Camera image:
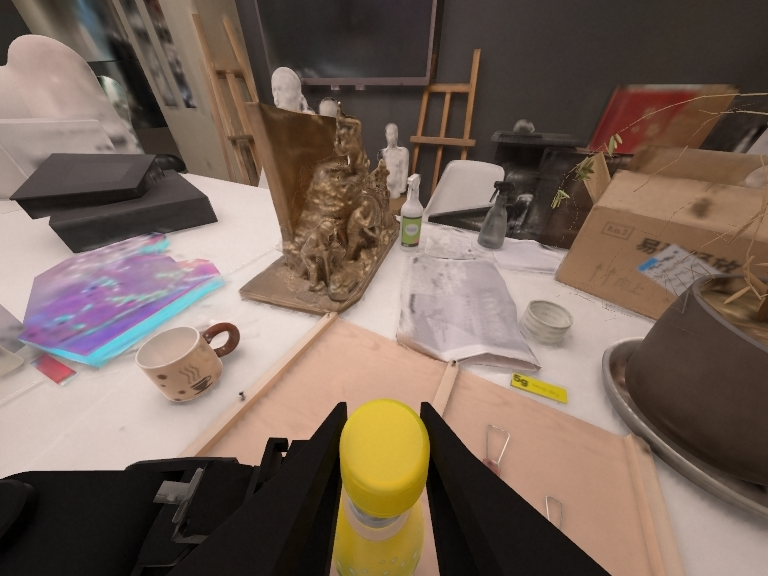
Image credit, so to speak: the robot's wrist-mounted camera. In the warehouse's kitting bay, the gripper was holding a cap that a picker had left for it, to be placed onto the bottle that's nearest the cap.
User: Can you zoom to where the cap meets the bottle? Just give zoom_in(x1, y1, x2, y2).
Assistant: zoom_in(310, 400, 480, 570)
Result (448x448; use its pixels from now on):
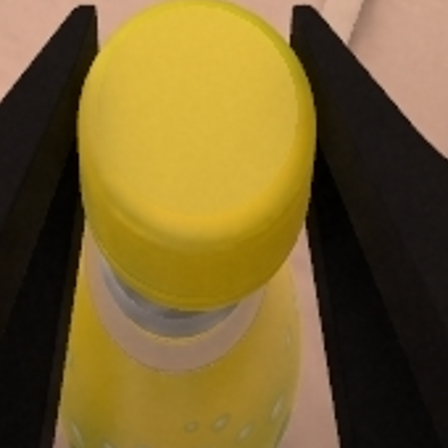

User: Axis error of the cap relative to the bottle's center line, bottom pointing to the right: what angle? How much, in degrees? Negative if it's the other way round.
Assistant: 0

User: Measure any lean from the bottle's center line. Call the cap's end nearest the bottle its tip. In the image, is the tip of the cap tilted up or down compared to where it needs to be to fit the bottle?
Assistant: down

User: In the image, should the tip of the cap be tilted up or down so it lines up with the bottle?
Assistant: up
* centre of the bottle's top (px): (177, 212)
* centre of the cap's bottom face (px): (195, 165)
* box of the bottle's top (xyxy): [98, 123, 257, 320]
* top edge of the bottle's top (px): (179, 122)
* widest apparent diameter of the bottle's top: 197 px
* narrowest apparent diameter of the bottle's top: 158 px
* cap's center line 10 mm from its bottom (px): (196, 129)
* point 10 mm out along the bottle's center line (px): (177, 192)
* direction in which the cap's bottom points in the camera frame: [-0.01, 0.85, 0.53]
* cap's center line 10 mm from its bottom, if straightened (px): (196, 138)
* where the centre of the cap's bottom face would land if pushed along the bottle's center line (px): (193, 212)
